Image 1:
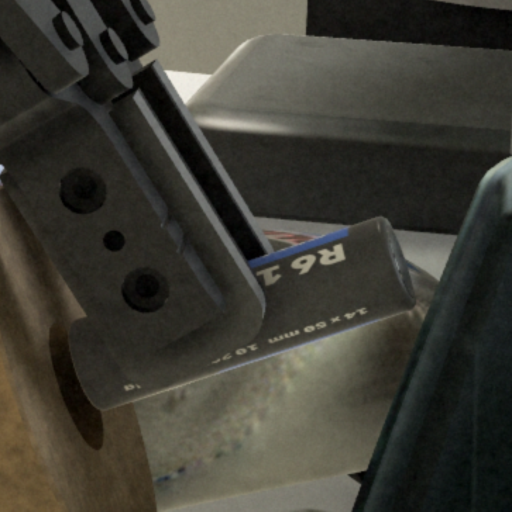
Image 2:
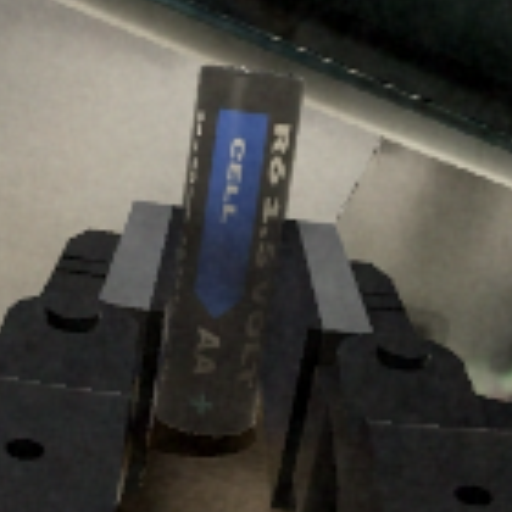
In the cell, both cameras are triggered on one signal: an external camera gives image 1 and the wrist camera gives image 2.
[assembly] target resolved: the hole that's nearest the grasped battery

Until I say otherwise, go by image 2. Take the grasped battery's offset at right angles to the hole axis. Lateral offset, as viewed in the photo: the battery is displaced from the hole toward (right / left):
Right

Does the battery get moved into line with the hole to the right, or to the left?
left

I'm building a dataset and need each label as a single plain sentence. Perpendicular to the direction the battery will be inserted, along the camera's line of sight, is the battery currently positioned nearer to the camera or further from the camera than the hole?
It is positioned nearer to the camera.
